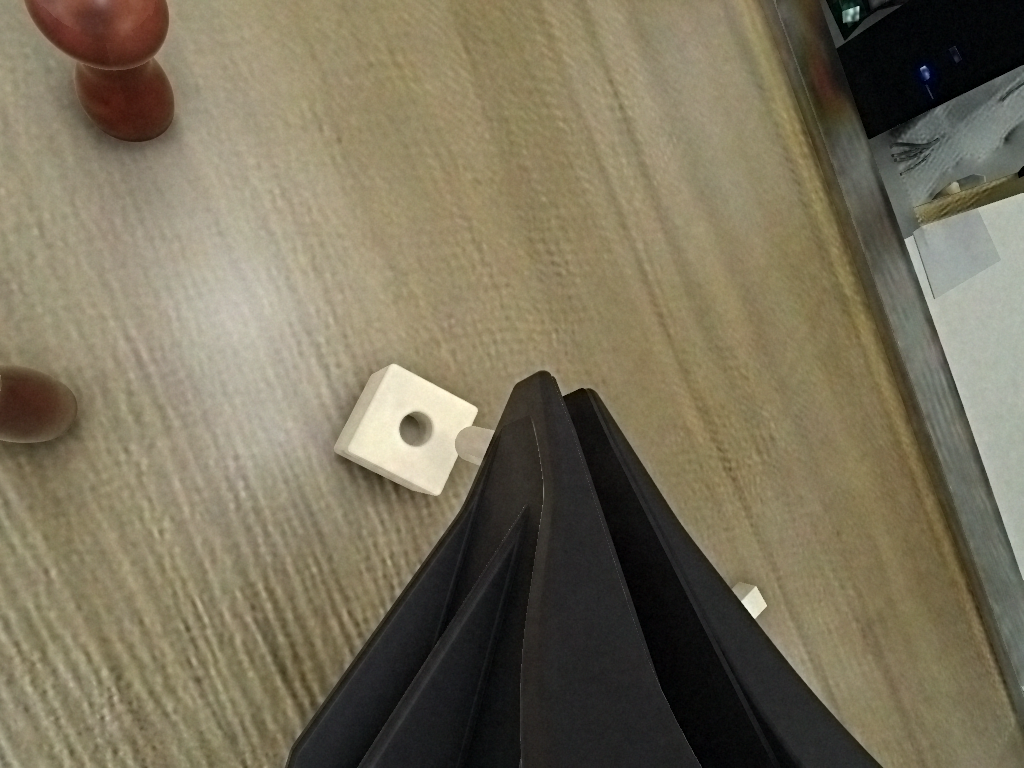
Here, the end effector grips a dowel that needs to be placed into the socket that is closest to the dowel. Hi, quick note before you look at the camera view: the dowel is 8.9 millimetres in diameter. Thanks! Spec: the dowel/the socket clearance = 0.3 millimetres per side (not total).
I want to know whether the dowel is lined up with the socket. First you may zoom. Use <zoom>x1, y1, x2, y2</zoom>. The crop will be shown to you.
<zoom>380, 390, 520, 530</zoom>
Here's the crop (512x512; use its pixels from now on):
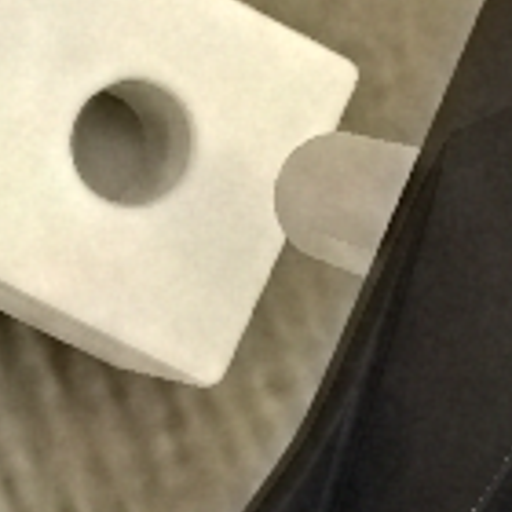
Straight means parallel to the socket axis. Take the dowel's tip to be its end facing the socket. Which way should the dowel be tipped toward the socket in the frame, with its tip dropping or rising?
dropping
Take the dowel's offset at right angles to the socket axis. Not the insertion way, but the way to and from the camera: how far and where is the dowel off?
6 mm too far from the camera
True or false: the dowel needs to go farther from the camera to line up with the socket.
False
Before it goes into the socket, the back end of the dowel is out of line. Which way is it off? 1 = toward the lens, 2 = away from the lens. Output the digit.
1
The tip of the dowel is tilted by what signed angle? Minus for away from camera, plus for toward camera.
-3°
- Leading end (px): (333, 195)
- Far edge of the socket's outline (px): (198, 139)
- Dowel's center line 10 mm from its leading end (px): (380, 209)
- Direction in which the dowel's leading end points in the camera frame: [-0.36, -0.01, 0.93]
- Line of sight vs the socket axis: 15°
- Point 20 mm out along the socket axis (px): (209, 134)
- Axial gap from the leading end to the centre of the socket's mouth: 27 mm
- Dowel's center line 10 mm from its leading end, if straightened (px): (386, 194)
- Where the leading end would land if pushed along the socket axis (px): (215, 198)
